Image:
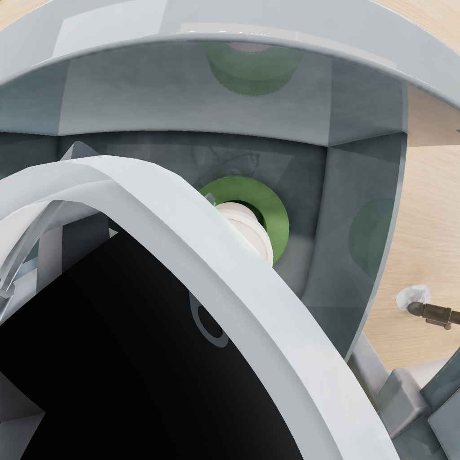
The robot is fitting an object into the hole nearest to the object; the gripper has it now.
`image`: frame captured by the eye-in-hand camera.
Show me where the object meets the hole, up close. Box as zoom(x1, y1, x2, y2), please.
zoom(160, 170, 280, 290)
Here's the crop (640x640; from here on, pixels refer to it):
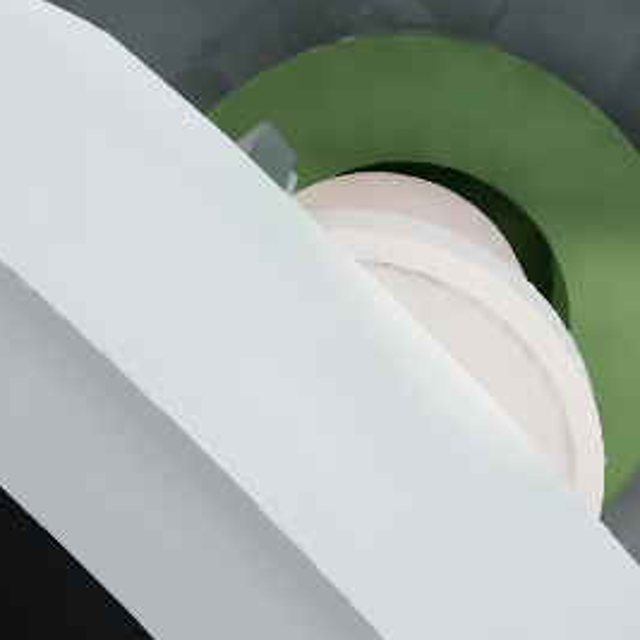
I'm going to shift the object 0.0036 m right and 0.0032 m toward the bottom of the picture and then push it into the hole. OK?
No. Swing the object's tail end 5.5° toward the top of the picture, pivoting on its leading end. Then make that move, and push it straight in.
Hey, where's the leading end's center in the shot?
[377, 320]
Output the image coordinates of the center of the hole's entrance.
[404, 325]
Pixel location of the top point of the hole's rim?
[405, 161]
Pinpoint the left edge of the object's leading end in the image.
[226, 317]
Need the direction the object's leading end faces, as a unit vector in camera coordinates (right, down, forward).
[0.08, -0.34, 0.94]
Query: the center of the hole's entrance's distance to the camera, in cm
19.2 cm
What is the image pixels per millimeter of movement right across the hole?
6.6
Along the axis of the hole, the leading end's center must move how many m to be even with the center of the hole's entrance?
Hard to tell when looking along the axis: roughly 0.0000 to 0.0210 m. A side view would help.
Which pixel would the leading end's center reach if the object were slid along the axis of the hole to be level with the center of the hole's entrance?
[380, 305]
